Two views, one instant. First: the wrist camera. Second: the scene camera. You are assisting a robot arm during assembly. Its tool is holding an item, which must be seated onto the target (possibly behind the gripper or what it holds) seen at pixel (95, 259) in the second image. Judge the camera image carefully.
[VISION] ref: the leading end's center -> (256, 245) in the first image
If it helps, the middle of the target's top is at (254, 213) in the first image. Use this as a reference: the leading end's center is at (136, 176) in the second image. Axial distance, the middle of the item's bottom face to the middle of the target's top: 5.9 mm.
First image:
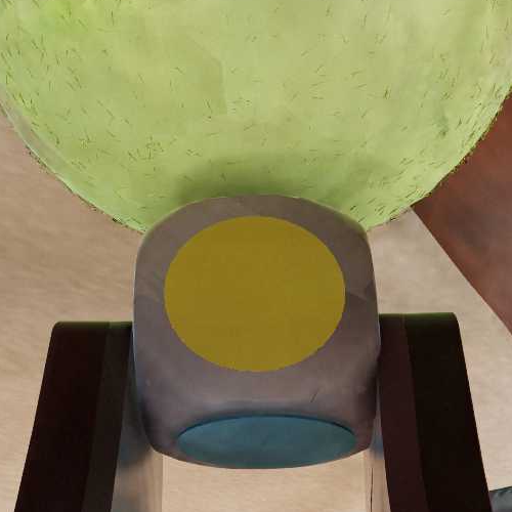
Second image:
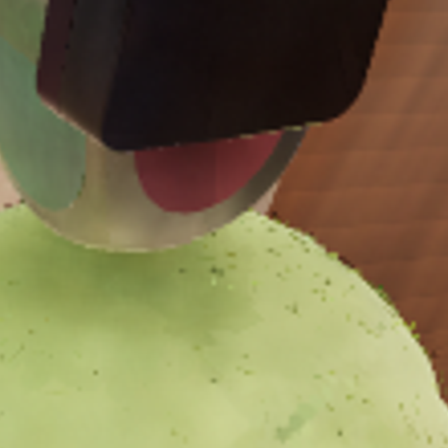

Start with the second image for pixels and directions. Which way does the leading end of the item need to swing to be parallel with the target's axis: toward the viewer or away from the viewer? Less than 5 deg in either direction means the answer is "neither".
neither
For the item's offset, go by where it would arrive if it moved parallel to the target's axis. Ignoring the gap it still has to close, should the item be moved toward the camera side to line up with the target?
Yes
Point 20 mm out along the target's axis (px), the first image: (256, 399)
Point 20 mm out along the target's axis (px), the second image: (86, 13)
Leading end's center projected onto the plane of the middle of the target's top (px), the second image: (137, 243)
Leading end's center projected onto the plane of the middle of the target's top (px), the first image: (255, 192)
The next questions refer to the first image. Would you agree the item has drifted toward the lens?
Yes
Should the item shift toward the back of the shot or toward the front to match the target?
Toward the back
